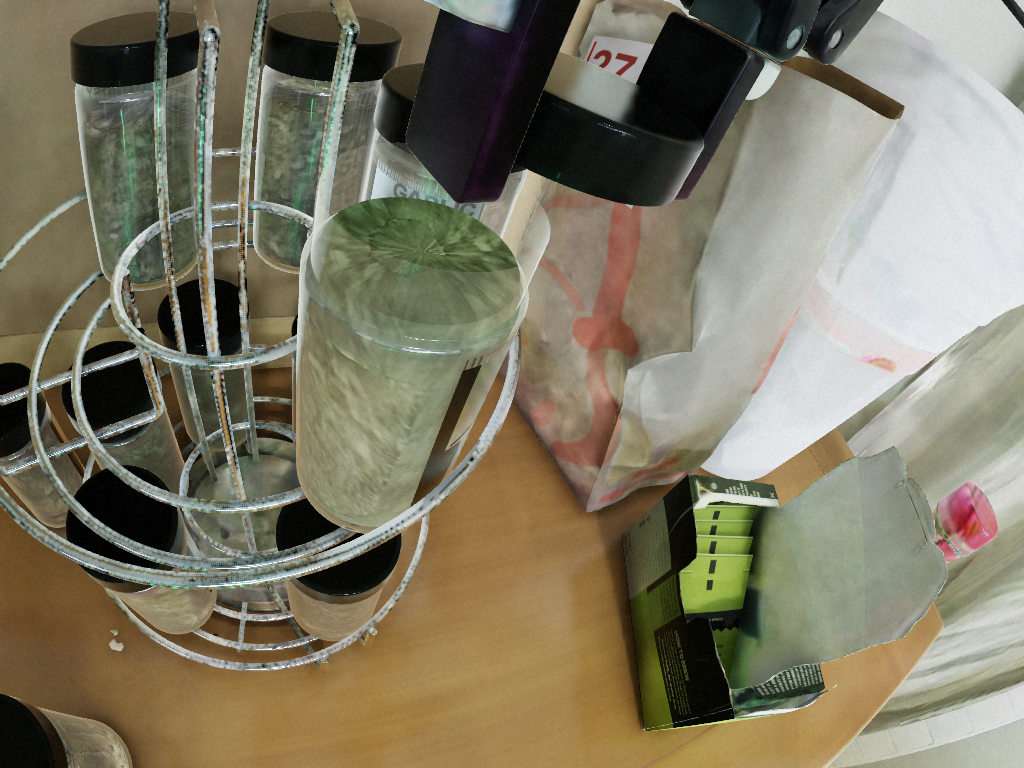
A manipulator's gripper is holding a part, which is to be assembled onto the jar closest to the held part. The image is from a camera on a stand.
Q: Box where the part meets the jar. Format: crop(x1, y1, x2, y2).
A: crop(150, 0, 740, 590)
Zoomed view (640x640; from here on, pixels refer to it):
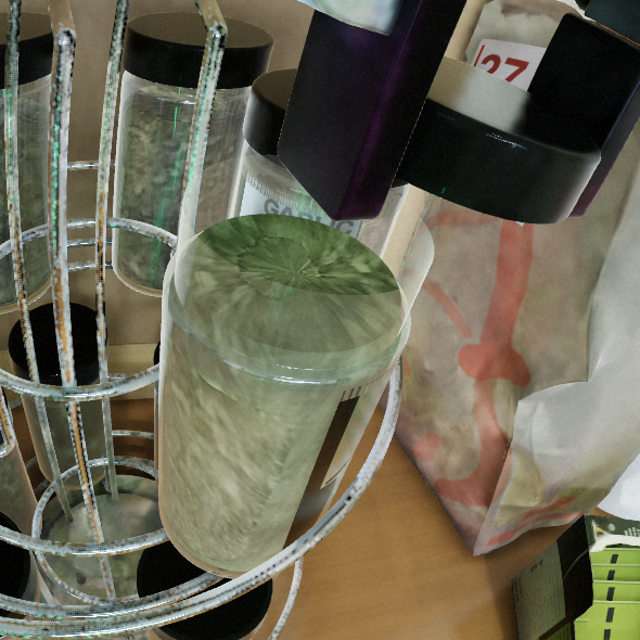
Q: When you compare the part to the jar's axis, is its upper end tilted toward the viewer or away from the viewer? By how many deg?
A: away, 1 degree
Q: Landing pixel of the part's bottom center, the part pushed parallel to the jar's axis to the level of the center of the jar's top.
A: (410, 251)
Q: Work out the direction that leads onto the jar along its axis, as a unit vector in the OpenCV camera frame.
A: [-0.32, 0.62, 0.71]
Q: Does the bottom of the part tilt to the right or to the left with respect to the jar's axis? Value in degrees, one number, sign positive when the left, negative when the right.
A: 0
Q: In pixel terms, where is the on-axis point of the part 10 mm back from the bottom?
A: (476, 102)
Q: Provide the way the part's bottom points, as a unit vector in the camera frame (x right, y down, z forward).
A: [-0.33, 0.63, 0.70]
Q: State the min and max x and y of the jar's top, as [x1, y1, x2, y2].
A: [184, 214, 400, 351]
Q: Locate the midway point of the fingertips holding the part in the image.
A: (440, 190)
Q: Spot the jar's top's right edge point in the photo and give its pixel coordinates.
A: (401, 310)
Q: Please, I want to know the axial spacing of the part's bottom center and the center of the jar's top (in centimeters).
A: 2.23 cm
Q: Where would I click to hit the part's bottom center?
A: (453, 152)
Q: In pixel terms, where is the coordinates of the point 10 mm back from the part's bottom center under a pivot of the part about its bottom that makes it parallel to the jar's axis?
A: (476, 102)
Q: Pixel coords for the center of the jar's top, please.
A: (295, 273)
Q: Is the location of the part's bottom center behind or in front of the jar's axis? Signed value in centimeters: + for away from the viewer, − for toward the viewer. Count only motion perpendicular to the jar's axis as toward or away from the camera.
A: +1.94
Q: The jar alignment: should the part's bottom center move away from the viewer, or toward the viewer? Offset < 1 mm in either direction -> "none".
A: toward
